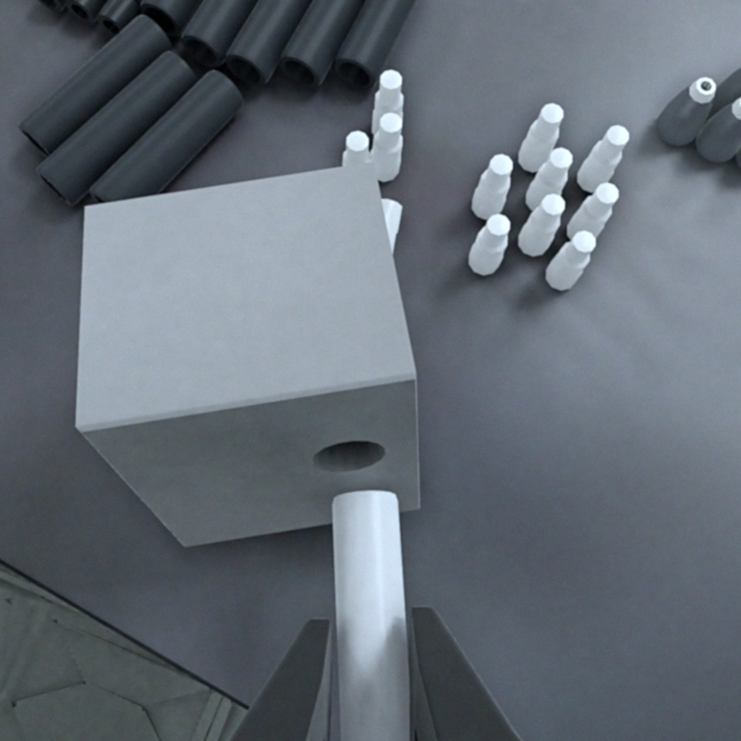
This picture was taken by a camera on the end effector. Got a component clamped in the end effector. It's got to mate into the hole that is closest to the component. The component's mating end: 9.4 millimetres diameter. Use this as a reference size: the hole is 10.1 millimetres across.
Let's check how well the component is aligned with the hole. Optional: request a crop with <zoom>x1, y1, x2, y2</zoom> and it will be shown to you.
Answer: <zoom>170, 331, 580, 741</zoom>
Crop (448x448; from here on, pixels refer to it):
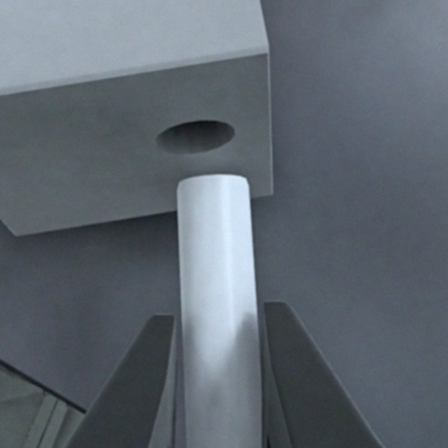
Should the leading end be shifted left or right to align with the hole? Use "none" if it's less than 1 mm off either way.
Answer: left
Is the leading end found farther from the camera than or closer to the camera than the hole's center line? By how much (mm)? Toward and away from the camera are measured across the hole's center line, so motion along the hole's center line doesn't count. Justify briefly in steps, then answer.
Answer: Leading end at (212, 181), hole at (195, 137)
Gap along the axis ≈ 2.6 mm
Pushed straight in, it lands at (210, 163)
Its miss has a component of 27.6 px farther from the camera
Scale that way ≈ 2.98 px/mm
Offset = 27.6 / 2.98 = 9.3 mm
Answer: farther, 9.3 mm
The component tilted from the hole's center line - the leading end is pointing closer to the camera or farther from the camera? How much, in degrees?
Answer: closer, 9°
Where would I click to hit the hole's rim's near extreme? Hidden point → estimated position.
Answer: (192, 120)
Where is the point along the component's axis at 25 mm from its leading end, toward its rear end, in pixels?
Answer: (222, 383)
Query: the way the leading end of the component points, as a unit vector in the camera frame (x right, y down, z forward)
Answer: [-0.05, -0.94, 0.35]
